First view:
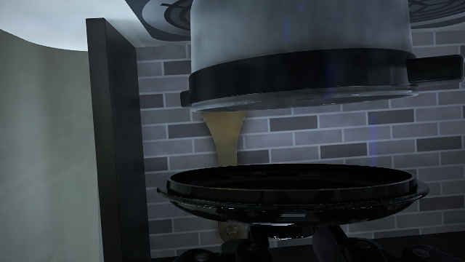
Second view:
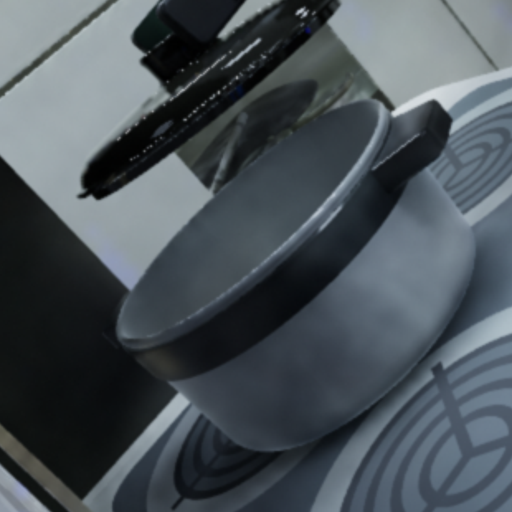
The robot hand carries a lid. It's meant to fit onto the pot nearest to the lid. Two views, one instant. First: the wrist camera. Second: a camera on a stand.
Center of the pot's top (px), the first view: (297, 104)
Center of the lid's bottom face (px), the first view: (284, 172)
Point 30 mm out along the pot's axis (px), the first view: (300, 157)
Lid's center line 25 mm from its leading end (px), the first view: (286, 223)
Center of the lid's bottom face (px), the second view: (219, 97)
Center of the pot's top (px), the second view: (247, 212)
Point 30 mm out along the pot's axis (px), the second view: (190, 149)
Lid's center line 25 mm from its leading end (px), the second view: (175, 44)
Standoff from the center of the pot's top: 34 mm
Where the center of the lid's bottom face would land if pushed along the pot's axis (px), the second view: (278, 164)
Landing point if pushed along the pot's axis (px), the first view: (280, 104)
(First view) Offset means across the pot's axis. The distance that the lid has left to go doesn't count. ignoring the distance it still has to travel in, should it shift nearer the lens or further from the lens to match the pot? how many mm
further from the lens, 30 mm
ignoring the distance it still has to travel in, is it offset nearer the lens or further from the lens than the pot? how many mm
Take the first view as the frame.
nearer the lens, 30 mm
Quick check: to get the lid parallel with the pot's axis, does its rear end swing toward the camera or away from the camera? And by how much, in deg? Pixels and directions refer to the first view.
Away, 3.5 degrees
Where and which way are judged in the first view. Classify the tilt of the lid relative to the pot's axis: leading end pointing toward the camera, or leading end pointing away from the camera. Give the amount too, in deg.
Away, 3.5 degrees
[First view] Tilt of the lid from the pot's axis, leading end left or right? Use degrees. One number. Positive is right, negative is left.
1.7
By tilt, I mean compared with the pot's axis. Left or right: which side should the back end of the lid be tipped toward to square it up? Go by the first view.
Right
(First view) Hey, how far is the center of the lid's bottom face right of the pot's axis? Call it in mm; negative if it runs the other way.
-9
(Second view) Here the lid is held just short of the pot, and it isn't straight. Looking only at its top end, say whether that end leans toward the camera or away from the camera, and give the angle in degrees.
Away from the camera, 3.4°
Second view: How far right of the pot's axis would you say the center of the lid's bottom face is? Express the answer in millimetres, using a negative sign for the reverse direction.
20
